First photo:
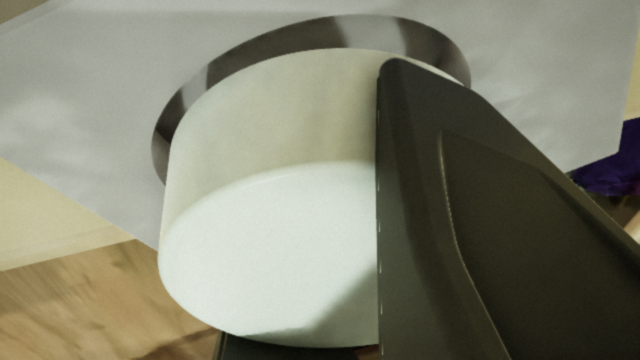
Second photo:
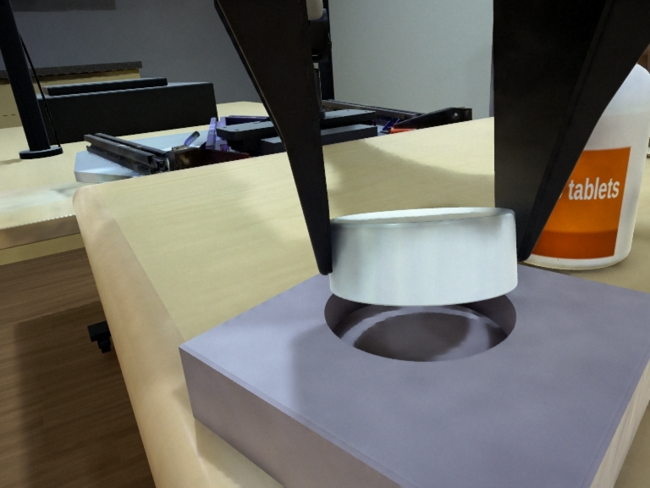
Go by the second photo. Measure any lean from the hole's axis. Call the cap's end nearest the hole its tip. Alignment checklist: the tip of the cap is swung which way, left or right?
right
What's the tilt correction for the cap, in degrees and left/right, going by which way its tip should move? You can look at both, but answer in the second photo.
2.4° left
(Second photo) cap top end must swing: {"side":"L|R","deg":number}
{"side":"R","deg":2.4}
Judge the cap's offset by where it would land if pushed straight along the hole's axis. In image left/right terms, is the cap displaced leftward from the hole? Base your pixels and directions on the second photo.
No
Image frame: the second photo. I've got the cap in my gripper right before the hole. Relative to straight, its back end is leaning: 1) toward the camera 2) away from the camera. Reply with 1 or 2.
2
